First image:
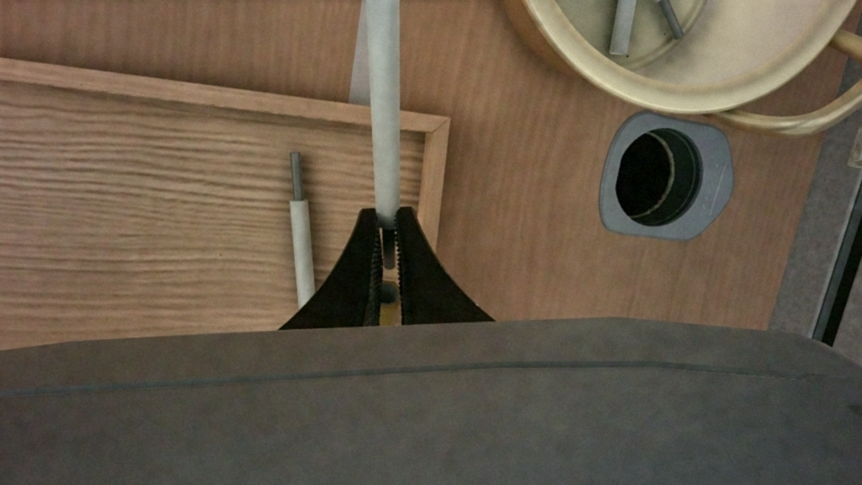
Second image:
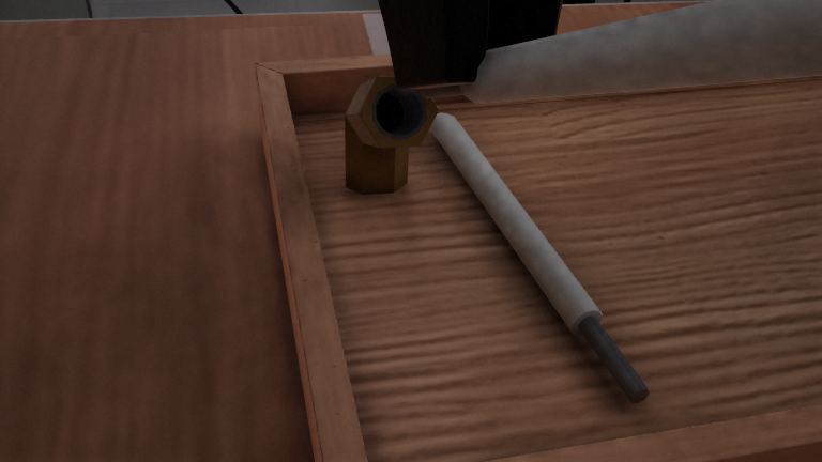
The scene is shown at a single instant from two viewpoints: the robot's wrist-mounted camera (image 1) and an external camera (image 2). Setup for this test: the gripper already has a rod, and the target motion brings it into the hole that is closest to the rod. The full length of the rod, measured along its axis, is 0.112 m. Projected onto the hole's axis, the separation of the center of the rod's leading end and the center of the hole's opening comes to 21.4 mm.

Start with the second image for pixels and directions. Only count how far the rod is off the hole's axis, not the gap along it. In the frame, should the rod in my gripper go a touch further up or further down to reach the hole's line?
down

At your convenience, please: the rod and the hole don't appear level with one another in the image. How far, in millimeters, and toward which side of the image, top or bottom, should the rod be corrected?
Toward the bottom, 4.5 mm

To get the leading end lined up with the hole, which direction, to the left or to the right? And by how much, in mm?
Left, 2.5 mm

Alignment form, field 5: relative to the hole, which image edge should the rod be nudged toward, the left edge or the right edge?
Left edge

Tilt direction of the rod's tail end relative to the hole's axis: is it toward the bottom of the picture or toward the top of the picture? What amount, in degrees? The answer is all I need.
Up, 1 degree

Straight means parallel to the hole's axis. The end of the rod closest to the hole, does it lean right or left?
It leans left.

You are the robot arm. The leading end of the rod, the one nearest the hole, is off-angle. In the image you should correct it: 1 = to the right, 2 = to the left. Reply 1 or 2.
1

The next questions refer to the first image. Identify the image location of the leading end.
(389, 265)

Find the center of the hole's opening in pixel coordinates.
(385, 293)

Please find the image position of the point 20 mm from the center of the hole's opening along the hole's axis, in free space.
(395, 260)

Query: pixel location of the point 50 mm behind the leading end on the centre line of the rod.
(386, 154)

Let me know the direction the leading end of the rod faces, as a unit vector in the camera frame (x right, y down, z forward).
[-0.04, 0.71, 0.70]

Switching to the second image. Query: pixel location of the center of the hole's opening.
(399, 111)

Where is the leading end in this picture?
(428, 86)

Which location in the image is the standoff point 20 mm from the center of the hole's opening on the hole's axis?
(414, 110)

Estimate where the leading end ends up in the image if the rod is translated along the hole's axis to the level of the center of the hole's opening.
(411, 90)

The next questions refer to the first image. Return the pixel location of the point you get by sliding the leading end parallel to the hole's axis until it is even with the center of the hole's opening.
(378, 301)

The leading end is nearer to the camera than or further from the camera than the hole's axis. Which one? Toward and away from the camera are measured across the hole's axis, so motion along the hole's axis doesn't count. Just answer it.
Nearer

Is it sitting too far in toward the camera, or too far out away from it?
Too far in toward the camera
